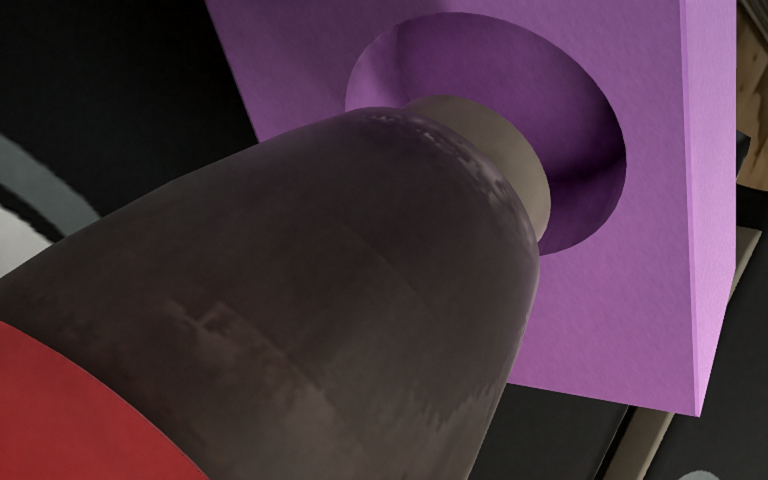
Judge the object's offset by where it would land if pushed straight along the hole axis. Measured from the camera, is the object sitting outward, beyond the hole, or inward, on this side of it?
Inward
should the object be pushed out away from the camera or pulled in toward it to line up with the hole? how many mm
pushed out away from the camera, 3 mm
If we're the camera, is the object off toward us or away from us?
toward us
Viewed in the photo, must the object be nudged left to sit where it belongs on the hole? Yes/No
Yes
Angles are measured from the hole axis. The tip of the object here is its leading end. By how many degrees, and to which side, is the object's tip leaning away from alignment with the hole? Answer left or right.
10 degrees, right
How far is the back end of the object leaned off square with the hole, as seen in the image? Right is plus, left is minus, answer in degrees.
-10°
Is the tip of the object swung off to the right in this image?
Yes.
